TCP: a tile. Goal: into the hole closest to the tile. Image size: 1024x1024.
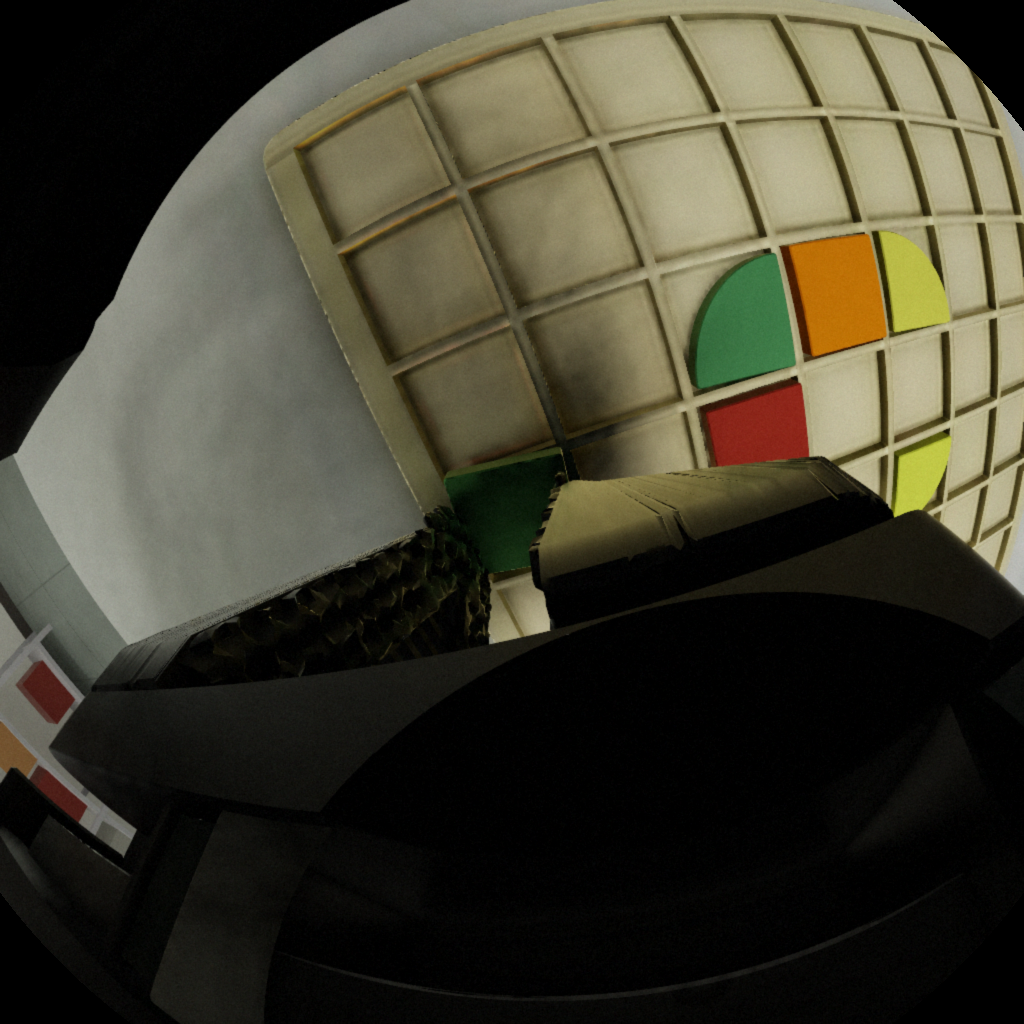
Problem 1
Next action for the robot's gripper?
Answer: Twist the tile 7.3° anticlockwise, as seen from its back end. Shift the tile 2 mm to the right and 4 mm further from the camera. Then slide it straight in.
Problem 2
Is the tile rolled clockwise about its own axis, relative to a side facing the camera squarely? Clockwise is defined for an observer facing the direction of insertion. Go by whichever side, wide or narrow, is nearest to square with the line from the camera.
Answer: No
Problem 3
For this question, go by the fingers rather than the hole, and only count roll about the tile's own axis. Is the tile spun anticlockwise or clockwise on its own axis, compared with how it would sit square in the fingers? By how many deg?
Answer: Clockwise, 5.4°
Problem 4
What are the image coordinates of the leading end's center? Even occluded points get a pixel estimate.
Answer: (516, 510)
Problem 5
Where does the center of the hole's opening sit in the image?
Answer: (523, 524)
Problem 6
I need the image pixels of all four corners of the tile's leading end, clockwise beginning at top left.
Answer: (446, 471), (560, 445), (582, 546), (478, 565)
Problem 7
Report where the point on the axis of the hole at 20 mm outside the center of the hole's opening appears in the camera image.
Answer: (521, 573)
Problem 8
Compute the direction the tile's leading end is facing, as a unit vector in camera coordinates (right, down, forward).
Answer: [0.05, -0.46, 0.88]
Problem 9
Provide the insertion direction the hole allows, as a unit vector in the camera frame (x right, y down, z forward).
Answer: [0.04, -0.47, 0.88]
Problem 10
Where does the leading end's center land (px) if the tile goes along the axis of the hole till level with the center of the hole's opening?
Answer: (516, 507)
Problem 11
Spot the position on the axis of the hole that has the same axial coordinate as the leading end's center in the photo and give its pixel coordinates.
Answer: (523, 526)
